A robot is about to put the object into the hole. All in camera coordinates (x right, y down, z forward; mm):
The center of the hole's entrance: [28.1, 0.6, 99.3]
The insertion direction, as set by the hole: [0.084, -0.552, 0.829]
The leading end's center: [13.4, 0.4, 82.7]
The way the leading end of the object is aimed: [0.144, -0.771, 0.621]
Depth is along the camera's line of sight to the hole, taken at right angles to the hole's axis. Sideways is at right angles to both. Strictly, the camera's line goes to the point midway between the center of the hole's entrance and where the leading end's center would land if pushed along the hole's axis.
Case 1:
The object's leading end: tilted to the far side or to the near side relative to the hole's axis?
near side
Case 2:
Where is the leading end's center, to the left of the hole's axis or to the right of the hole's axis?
left
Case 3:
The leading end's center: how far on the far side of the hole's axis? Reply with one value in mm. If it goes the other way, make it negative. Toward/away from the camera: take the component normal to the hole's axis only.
-12.6
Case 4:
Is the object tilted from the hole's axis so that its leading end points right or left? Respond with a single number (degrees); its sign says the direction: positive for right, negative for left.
8
